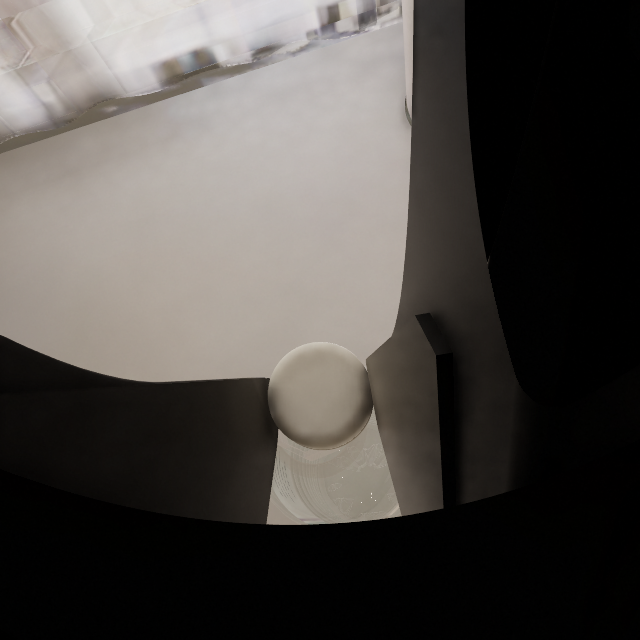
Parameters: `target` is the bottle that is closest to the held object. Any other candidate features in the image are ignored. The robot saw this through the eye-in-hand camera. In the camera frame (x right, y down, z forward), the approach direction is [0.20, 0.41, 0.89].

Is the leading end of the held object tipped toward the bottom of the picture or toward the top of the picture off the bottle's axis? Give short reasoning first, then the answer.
Leading end at (323, 398)
10 mm back along its center line: (318, 392)
If it were straight, that would be at (316, 388)
The difference has a component of 3.7 px toward the bottom of the picture
At about 3.72 px/mm, that's 3.7 / 3.72 = 1.0 mm
Its back end leans asin(1.0 / 10) = 6° that way, so its leading end points toward the top of the picture
So: Up
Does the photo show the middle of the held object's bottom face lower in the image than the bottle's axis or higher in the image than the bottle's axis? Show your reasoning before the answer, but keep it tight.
Leading end at (323, 398), bottle at (307, 415)
Gap along the axis ≈ 3.1 mm
Pushed straight on, it lands at (325, 400)
Its miss has a component of 13.9 px toward the top of the picture
Scale that way ≈ 3.43 px/mm
Offset = 13.9 / 3.43 = 4.1 mm
So: Higher
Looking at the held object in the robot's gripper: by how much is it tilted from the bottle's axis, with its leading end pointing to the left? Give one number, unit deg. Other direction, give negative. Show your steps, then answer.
Leading end at (323, 398)
10 mm back along its center line: (318, 392)
If it were straight, that would be at (316, 388)
The difference has a component of 2.4 px to the right
At about 3.73 px/mm, that's 2.4 / 3.73 = 0.6 mm
Its back end leans asin(0.6 / 10) = 3° that way, so its leading end points to the left
So: 3
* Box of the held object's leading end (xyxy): [275, 349, 373, 450]
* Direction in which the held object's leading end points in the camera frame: [0.13, 0.32, 0.94]
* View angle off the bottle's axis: 18°
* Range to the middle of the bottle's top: 12.4 cm
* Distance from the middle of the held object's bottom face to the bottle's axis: 6.8 mm
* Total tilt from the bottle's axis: 7°
